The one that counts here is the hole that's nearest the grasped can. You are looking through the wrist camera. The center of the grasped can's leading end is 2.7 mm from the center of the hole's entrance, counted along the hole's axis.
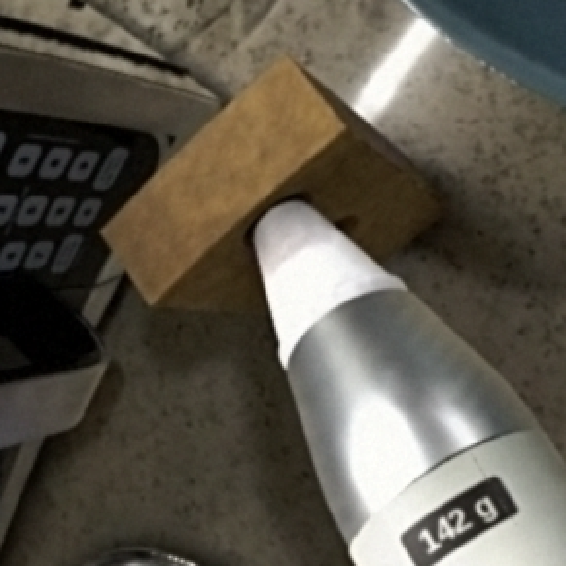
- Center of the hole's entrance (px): x=277, y=219
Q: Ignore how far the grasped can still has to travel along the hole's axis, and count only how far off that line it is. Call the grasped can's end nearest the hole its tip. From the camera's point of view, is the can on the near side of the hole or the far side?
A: The near side.
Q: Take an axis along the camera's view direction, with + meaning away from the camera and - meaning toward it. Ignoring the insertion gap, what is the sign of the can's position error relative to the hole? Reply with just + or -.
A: -
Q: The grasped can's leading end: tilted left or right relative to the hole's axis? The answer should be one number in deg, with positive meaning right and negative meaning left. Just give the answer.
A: 4.5
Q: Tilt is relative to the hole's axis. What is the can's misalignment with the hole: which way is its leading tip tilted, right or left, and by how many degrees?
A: Right, 4.5 degrees
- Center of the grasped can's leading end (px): x=280, y=219
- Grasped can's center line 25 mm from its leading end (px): x=319, y=284
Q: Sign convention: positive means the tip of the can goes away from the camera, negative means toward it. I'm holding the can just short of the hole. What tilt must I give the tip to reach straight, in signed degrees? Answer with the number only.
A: -15.7
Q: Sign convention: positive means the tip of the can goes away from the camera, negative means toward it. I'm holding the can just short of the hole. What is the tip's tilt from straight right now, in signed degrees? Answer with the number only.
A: 15.7
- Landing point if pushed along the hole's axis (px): x=275, y=212
